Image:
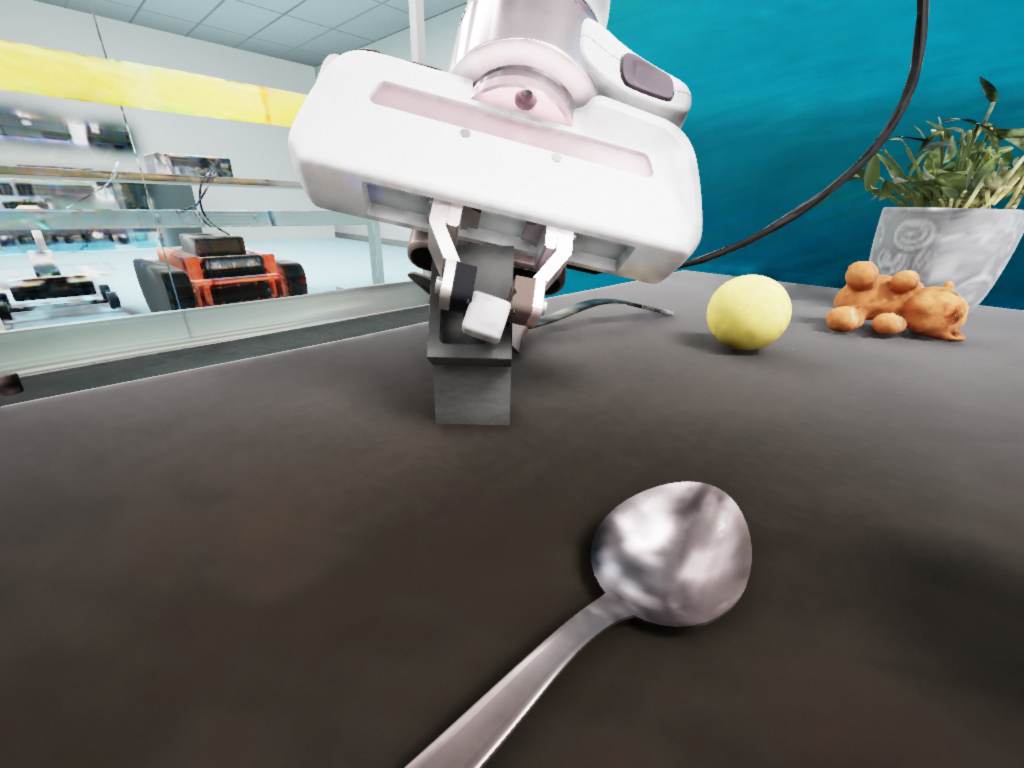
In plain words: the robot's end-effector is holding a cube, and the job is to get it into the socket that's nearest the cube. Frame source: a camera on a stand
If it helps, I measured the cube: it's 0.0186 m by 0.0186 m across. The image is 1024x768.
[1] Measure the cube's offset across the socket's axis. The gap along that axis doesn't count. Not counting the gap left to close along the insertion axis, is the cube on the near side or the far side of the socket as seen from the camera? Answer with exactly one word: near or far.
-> near
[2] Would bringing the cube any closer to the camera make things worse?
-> Yes
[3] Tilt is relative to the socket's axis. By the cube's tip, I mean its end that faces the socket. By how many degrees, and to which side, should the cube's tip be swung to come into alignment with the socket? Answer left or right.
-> 3 degrees, right
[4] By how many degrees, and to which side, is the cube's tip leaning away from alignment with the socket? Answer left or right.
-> 3 degrees, left
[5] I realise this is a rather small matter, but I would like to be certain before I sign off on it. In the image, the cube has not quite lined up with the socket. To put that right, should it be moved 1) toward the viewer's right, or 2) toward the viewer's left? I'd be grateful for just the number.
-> 2
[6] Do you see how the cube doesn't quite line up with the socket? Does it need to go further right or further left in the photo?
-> It needs to go further left.
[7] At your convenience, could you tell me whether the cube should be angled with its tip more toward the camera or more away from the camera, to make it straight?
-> Toward
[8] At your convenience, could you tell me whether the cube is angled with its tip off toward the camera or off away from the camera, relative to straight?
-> Away
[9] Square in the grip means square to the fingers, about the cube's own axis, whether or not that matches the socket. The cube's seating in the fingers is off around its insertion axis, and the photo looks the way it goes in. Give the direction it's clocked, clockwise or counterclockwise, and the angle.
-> clockwise, 9°
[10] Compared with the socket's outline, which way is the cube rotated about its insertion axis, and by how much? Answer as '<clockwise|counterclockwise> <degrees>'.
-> clockwise 17
